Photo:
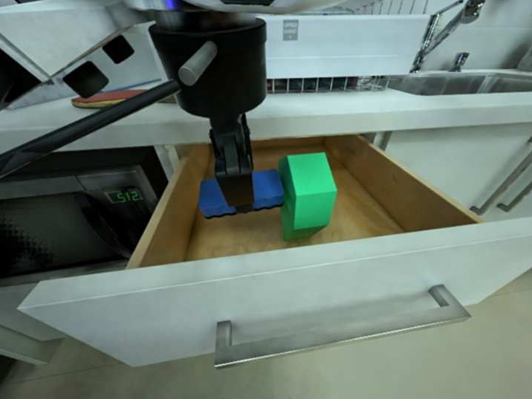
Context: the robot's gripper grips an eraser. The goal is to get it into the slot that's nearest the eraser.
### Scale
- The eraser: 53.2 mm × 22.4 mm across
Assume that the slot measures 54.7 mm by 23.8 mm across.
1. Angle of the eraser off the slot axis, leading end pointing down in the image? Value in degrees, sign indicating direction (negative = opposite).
-3
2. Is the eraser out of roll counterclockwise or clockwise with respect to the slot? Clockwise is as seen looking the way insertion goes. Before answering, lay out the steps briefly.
Across its leading end, its midline runs from (277, 175) to (284, 198)
Matched to the slot, that would run from (278, 178) to (284, 196)
So it's rolled about 12° clockwise
So: clockwise
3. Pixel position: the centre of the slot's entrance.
(285, 192)
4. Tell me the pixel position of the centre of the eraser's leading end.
(281, 186)
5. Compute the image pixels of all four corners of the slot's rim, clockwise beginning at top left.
(281, 174), (291, 196), (290, 212), (280, 188)
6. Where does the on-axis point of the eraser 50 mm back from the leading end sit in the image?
(244, 192)
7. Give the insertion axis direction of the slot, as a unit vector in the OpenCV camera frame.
[0.98, -0.12, 0.14]
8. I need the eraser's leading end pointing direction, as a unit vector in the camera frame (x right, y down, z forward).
[0.98, -0.17, 0.09]
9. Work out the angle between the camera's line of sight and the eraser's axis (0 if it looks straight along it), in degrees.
82°
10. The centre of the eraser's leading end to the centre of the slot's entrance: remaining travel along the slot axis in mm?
3.4 mm
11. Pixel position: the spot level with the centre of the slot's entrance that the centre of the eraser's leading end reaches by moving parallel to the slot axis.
(283, 186)
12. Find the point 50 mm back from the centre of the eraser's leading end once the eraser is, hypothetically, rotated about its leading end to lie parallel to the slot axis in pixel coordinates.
(244, 190)
